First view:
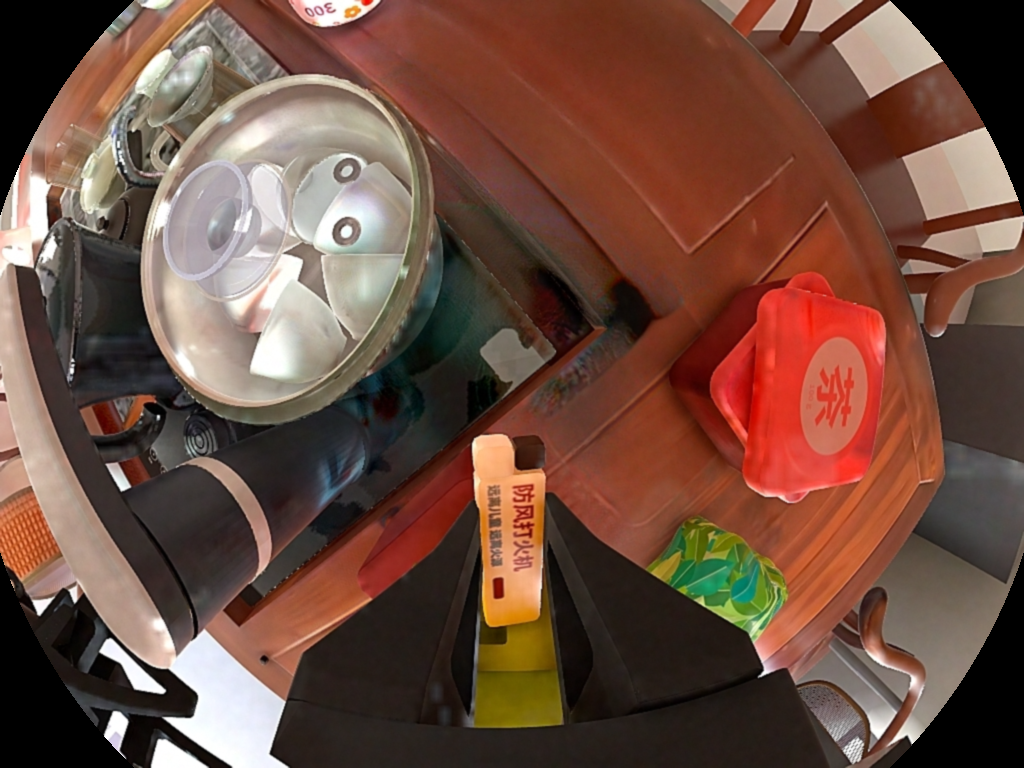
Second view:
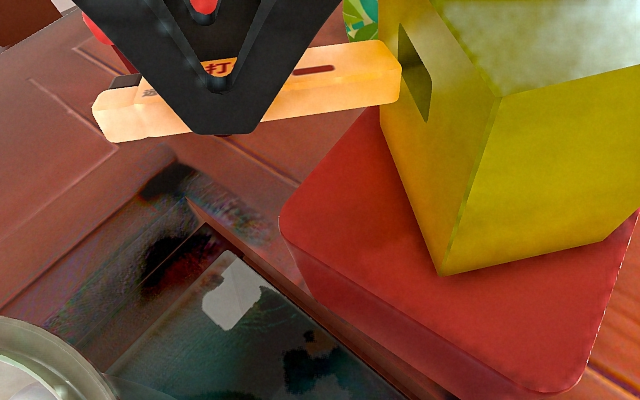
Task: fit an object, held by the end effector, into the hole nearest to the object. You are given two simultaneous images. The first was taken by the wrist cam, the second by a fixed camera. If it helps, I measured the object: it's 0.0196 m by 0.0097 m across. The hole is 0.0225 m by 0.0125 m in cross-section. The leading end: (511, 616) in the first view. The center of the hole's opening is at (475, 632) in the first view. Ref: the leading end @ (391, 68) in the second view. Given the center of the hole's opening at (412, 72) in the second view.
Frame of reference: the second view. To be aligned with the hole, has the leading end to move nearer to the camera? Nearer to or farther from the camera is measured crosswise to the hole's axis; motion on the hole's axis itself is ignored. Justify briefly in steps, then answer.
The second view: leading end at (391, 68), hole at (412, 72)
The first view: leading end at (511, 616), hole at (475, 632)
Let g be the gap along the axis, d the offset away from the second view's camera, and s the offset downward in the second view
s ≈ -1.9 mm
In the second view it looks 5.1 mm out along the axis: 0.96 g + 0.28 d = 5.1
In the first view it looks 13.6 mm across the axis (right is positive): 0.84 d - 0.54 s = 13.6
Solving: g = 0.9 mm, d = 15.0 mm
=> Yes
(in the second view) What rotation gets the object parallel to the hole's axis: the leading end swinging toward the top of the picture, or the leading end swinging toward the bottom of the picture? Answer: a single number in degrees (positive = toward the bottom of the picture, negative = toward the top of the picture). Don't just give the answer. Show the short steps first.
Leading end at (391, 68)
50 mm back along its center line: (199, 95)
If it were straight, that would be at (207, 113)
The difference has a component of 19.2 px toward the top of the picture
At about 4.07 px/mm, that's 19.2 / 4.07 = 4.7 mm
Its tail end leans asin(4.7 / 50) = 5° that way, so its leading end points toward the bottom of the picture
=> -5
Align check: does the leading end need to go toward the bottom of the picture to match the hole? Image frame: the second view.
Yes
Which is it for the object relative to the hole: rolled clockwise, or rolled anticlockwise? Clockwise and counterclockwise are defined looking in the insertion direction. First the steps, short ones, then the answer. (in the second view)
Across its leading end, its midline runs from (390, 86) to (393, 50)
Matched to the hole, that would run from (389, 84) to (394, 52)
So it's rolled about 11° anticlockwise
=> Anticlockwise
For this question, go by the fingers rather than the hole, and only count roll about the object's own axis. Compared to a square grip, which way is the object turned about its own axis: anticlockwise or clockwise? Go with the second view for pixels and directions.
Anticlockwise
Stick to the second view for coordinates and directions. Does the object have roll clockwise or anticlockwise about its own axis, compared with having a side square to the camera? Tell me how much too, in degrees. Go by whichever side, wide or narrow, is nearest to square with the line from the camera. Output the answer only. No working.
Clockwise, 26°
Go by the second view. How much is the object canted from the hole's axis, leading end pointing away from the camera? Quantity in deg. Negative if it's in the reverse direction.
5
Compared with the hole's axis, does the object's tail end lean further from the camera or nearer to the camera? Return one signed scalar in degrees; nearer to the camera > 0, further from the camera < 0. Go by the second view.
5
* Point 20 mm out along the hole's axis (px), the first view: (472, 590)
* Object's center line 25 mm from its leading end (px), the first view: (510, 569)
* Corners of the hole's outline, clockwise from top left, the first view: (446, 619), (507, 621), (507, 644), (441, 642)
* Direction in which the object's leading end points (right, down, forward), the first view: [0.01, 0.97, 0.24]
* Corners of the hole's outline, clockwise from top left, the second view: (398, 19), (433, 80), (427, 126), (397, 66)
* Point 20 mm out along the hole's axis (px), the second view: (326, 93)
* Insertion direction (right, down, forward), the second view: [0.97, -0.23, -0.03]
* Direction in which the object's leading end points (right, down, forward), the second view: [0.98, -0.16, 0.08]
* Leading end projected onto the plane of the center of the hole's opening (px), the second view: (395, 67)
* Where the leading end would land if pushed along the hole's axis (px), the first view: (511, 618)
